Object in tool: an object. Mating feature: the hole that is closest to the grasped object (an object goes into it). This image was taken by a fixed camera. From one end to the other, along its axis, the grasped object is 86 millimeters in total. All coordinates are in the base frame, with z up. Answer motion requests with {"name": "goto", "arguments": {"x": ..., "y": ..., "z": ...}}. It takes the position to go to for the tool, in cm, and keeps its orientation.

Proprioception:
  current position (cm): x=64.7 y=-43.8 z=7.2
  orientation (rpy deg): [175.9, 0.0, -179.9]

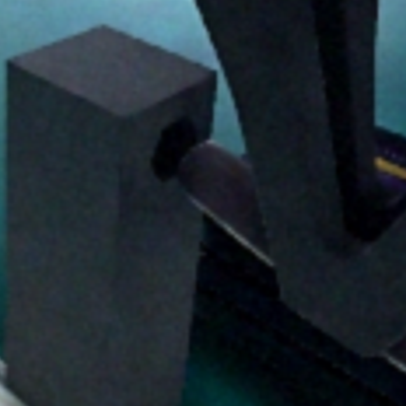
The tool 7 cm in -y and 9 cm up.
{"name": "goto", "arguments": {"x": 64.7, "y": -50.8, "z": 16.2}}
